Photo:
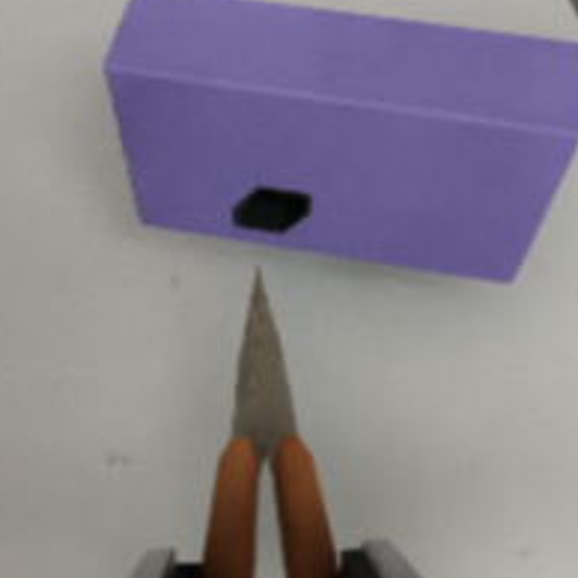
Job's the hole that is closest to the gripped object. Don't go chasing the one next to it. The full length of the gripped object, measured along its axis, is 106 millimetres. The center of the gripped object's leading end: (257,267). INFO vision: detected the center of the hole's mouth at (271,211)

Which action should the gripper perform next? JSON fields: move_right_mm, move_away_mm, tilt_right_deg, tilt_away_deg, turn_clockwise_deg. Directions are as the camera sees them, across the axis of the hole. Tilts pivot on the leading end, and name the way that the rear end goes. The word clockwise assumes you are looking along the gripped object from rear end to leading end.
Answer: {"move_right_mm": -0.2, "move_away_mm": 1.6, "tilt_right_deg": -16, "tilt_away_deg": -8, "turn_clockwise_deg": 0}
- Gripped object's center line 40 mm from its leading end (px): (269,536)
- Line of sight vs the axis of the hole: 44°
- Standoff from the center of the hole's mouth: 12.5 mm
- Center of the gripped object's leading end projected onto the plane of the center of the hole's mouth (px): (274,203)
